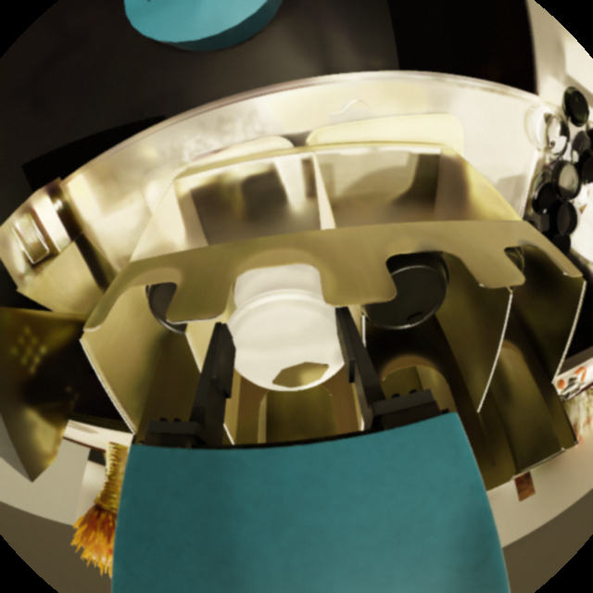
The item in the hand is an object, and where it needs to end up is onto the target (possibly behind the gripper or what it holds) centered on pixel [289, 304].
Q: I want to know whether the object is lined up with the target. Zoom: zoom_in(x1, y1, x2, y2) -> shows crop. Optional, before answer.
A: zoom_in(170, 230, 350, 410)
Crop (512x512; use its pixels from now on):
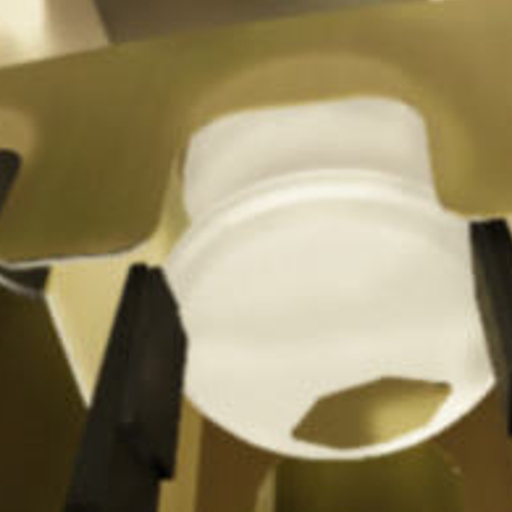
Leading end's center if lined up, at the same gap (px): (338, 327)
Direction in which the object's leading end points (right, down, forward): [-0.05, -0.52, 0.85]

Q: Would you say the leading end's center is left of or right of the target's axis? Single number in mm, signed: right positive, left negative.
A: -0.3
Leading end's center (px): (336, 327)
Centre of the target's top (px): (338, 212)
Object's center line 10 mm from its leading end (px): (338, 354)
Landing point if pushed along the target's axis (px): (337, 211)

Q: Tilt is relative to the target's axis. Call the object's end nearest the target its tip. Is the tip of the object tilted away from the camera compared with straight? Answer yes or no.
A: yes
